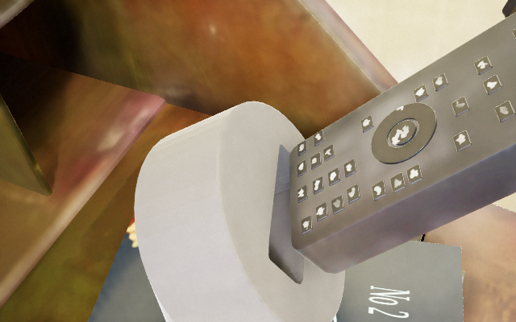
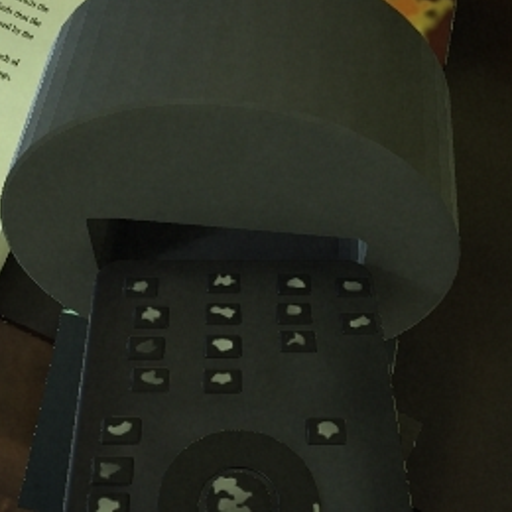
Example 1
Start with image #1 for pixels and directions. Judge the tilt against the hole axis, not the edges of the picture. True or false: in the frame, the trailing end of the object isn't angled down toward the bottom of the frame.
True
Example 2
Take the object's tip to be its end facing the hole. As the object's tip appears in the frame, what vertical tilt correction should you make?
Tip tilted up
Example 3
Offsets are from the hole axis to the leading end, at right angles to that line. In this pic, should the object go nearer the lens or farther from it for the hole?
Nearer
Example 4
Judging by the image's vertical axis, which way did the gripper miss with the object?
Down
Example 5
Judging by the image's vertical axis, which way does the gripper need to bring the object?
Up
